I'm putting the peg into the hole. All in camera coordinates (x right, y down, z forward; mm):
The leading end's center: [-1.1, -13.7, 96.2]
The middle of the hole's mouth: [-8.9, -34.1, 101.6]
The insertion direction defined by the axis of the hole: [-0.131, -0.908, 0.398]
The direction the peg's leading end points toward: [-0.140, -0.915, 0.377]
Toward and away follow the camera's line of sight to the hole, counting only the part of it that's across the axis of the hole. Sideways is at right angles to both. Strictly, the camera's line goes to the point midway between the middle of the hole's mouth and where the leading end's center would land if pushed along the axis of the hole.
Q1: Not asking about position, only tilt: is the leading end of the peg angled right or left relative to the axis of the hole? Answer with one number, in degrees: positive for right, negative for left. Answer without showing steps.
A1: 0

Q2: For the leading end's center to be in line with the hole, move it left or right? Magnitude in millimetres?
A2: left, 4.8 mm

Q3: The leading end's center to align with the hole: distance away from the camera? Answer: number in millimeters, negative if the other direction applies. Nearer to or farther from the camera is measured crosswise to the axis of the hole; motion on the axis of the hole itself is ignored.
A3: -3.5

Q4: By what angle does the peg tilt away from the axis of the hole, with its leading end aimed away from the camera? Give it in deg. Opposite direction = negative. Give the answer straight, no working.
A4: -1
